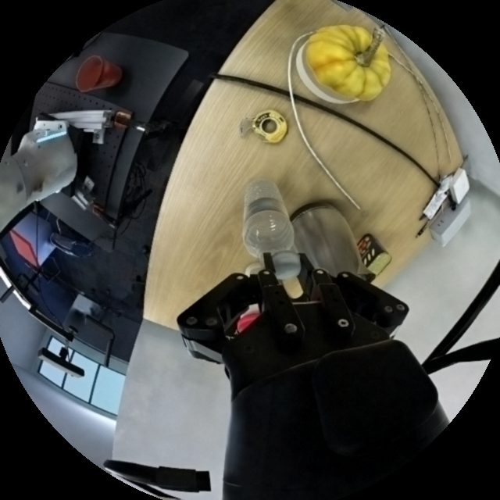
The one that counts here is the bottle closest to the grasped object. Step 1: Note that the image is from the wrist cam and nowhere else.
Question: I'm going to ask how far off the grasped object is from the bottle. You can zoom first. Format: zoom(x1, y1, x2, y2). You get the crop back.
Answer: zoom(230, 180, 330, 280)
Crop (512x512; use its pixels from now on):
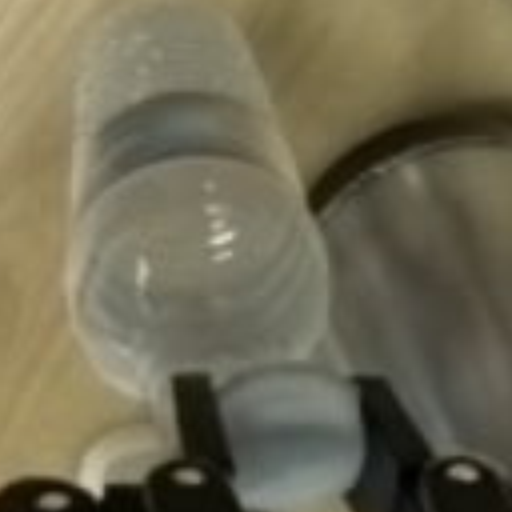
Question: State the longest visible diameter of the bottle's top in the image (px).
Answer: 122 px
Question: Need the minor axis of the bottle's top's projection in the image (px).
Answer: 89 px
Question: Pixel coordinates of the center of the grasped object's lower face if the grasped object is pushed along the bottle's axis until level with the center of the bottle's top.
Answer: (265, 334)
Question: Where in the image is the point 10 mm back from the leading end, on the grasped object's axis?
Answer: (288, 461)
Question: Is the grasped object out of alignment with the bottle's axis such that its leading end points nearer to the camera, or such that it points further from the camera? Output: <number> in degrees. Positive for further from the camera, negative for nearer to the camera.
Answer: -8.2
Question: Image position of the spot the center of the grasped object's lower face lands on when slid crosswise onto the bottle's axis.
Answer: (224, 485)
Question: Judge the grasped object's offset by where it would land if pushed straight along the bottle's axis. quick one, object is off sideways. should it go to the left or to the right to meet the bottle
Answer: to the left
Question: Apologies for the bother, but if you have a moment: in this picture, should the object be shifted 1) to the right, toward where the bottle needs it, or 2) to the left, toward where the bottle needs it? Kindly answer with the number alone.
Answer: 2
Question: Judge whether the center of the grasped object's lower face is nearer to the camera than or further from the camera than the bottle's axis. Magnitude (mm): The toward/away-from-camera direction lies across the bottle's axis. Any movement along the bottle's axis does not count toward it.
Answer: nearer, 15.8 mm
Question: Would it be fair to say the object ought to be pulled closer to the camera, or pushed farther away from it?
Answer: pushed
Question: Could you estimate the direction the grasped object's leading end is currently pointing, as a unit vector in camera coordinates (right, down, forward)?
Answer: [0.01, -0.74, 0.67]
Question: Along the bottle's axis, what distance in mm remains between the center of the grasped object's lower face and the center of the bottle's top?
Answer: 23.2 mm
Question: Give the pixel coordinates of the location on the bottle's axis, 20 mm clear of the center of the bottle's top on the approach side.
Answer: (223, 473)
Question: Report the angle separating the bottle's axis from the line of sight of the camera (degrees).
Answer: 42.7°
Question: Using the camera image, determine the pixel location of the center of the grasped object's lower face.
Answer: (282, 415)
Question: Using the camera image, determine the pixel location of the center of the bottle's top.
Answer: (214, 403)
